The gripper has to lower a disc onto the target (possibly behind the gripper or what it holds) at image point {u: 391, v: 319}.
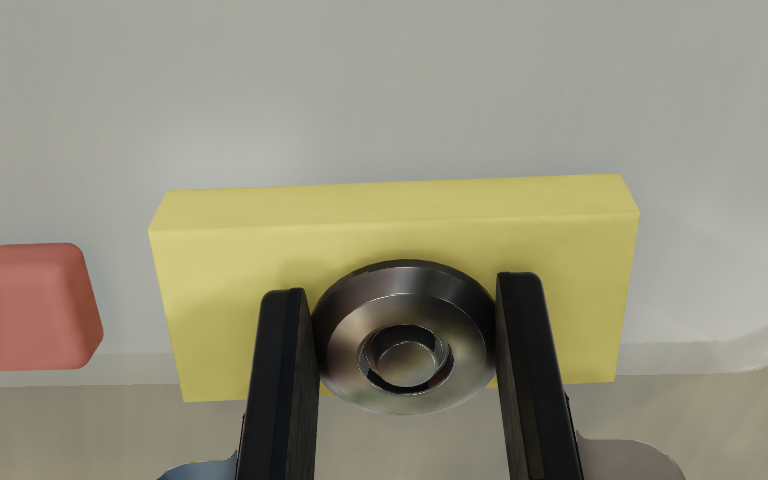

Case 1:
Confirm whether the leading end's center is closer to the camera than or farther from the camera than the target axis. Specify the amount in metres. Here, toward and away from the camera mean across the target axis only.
0.002 m farther
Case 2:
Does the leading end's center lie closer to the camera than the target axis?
no
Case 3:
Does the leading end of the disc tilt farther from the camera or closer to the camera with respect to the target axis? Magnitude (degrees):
0.2° farther
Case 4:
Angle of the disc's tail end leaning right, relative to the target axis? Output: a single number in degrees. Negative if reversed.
0.7
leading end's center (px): [405, 338]
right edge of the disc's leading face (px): [504, 338]
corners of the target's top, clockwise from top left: [136, 232], [643, 216], [614, 394], [183, 403]
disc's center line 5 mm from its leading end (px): [406, 358]
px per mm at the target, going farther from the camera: 4.6
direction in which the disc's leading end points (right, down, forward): [0.01, -0.55, 0.83]
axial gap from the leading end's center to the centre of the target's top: 0.002 m
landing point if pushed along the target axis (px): [405, 330]
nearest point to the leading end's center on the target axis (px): [391, 327]
